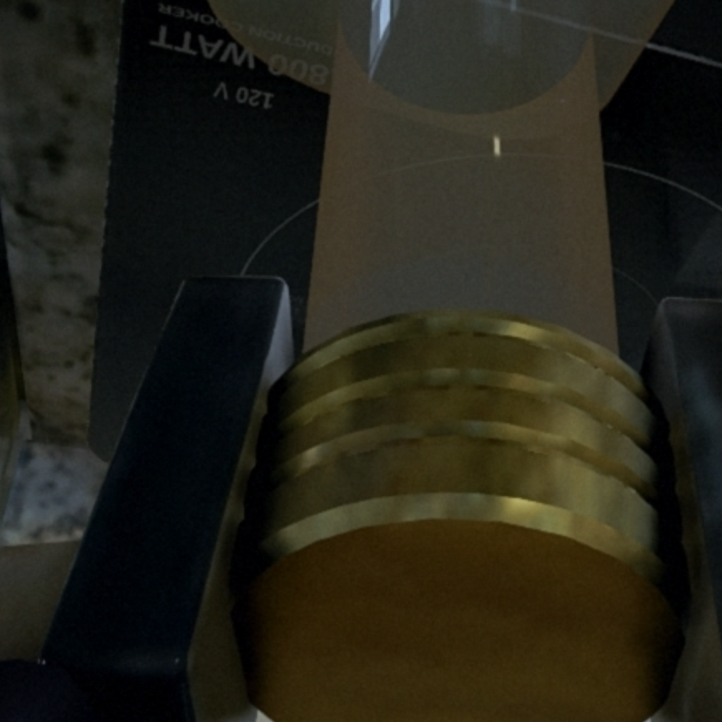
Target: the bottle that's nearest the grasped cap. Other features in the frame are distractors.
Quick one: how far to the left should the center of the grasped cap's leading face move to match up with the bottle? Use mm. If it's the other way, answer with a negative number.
0.3
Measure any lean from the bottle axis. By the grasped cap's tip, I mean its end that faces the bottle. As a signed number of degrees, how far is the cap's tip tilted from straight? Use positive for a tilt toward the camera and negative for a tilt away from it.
-13°
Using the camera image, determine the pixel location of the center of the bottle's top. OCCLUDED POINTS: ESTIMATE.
x=460, y=396
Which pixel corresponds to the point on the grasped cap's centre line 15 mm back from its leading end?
x=456, y=641
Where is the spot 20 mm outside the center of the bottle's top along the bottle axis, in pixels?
x=457, y=648
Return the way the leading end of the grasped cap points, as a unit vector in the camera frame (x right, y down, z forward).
[0.00, -0.68, 0.74]
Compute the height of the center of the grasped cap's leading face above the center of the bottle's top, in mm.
6.3 mm
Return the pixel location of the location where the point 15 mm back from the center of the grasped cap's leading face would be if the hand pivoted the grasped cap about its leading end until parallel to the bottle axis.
x=462, y=664
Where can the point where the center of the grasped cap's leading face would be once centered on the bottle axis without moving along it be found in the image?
x=459, y=468
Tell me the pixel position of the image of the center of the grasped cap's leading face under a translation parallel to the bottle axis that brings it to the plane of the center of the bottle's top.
x=464, y=393
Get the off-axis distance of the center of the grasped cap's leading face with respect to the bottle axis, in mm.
0.6 mm
